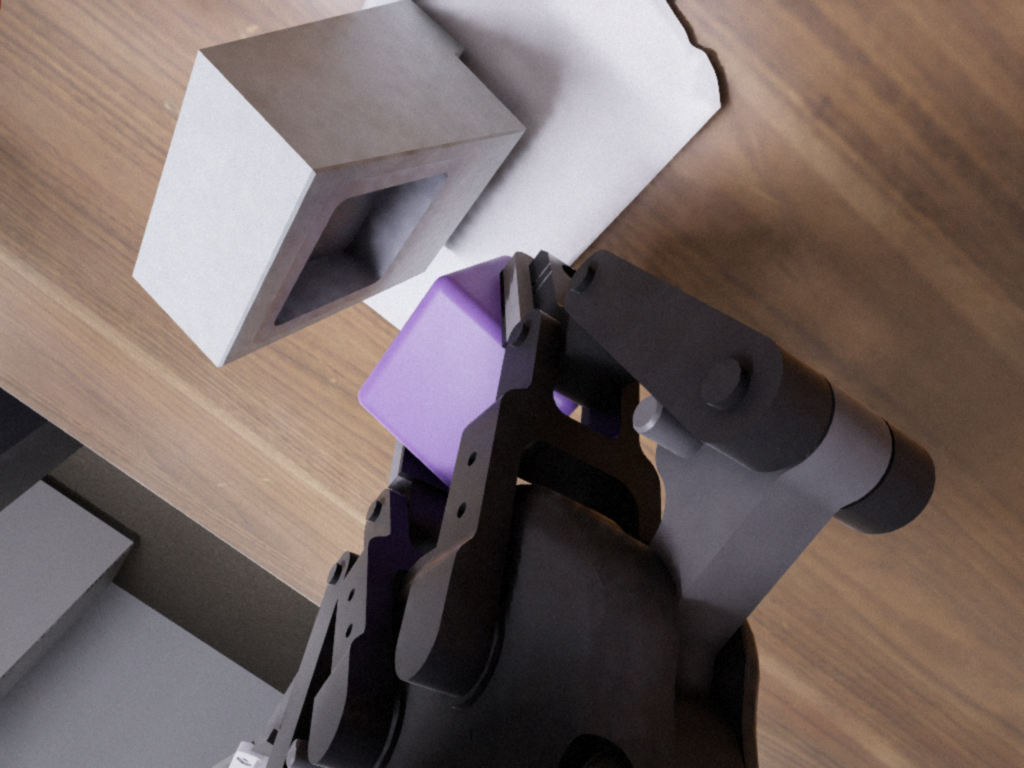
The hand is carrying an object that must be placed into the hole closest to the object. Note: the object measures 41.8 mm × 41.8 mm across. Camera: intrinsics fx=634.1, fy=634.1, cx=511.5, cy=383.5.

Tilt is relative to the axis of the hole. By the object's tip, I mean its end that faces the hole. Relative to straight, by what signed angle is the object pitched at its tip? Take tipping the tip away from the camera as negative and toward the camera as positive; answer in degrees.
-2°
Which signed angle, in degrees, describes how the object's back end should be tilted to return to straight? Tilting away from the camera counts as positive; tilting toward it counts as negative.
+2°
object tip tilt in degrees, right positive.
-4
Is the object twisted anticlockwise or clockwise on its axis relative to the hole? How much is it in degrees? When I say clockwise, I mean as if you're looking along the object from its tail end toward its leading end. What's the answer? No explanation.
Clockwise, 10 deg
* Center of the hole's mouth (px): (363, 248)
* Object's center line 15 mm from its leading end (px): (474, 359)
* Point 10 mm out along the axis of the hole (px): (389, 276)
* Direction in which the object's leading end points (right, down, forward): [-0.74, -0.67, 0.07]
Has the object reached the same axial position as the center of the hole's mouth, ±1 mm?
No
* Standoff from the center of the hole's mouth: 25.8 mm
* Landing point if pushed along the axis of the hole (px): (364, 248)
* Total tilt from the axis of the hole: 4 deg
